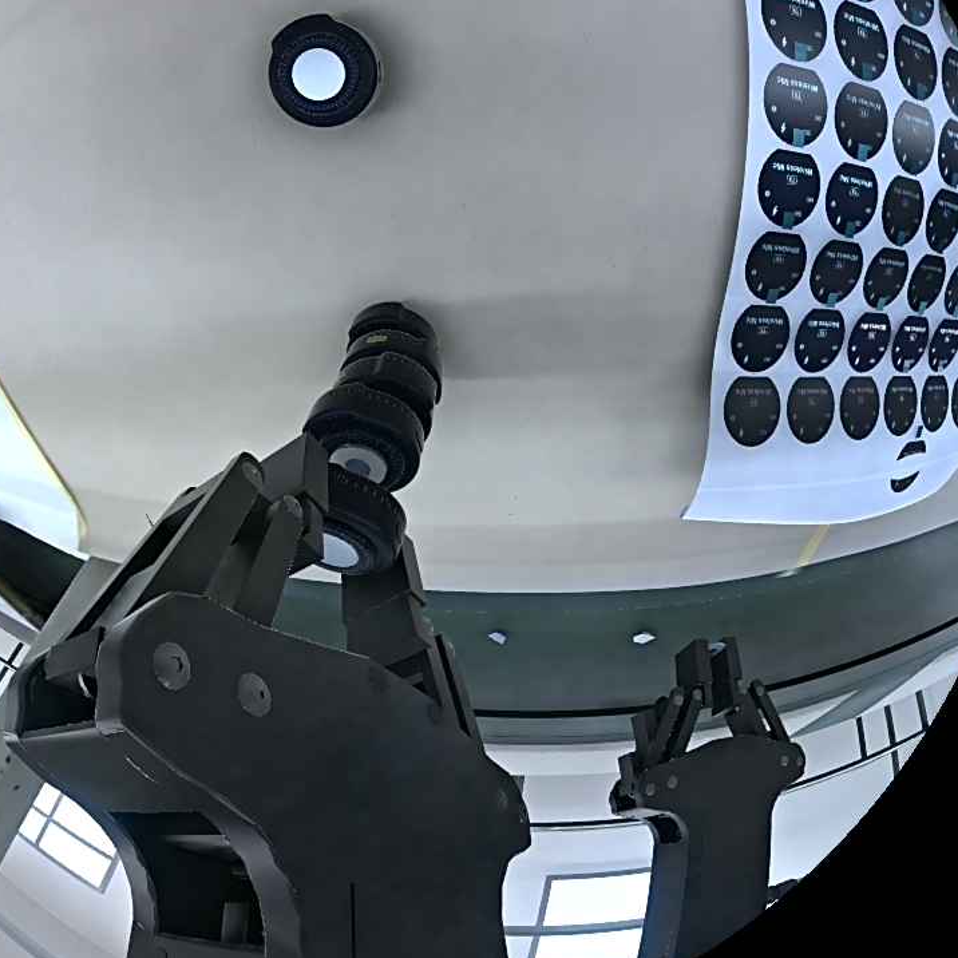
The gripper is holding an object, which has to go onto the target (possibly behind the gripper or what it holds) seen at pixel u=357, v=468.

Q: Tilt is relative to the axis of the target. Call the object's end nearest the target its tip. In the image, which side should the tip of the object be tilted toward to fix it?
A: Left
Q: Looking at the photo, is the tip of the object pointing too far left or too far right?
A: It's pointing too far right.
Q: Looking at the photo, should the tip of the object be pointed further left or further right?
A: It should be pointed further left.
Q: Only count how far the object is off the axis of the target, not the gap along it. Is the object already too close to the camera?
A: No
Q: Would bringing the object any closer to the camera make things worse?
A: No
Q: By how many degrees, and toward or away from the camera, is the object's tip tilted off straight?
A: 4 degrees, toward the camera.
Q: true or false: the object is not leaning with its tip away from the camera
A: true
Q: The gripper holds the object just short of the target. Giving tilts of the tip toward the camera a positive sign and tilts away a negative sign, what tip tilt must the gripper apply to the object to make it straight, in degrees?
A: -4°
